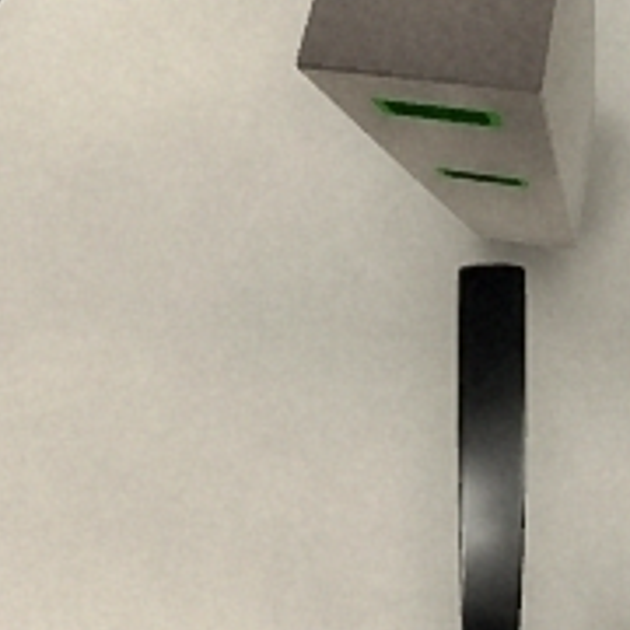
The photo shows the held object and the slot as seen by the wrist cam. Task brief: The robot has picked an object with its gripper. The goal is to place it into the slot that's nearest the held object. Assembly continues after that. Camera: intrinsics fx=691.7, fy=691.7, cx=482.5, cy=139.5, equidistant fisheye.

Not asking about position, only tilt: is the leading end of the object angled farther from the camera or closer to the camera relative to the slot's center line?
closer

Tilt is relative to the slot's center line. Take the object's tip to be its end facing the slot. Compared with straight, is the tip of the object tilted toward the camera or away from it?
The tip is tilted 11.3° toward the camera.

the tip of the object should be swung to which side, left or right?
right

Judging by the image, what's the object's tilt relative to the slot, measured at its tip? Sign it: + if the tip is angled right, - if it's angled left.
-9.7°

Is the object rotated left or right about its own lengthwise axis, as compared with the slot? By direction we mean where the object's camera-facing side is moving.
right
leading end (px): [491, 264]

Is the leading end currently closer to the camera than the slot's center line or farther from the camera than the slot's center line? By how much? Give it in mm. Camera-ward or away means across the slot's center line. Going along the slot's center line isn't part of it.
Unclear from this view: somewhere between 8 mm closer and 4 mm farther. I'd look again from closer, or from another side.
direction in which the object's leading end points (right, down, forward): [0.01, -1.00, 0.06]
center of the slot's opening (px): [482, 178]
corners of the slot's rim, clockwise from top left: [441, 169], [518, 179], [521, 186], [447, 176]
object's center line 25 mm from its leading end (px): [490, 409]
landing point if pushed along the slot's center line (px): [505, 184]
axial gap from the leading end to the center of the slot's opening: 14 mm
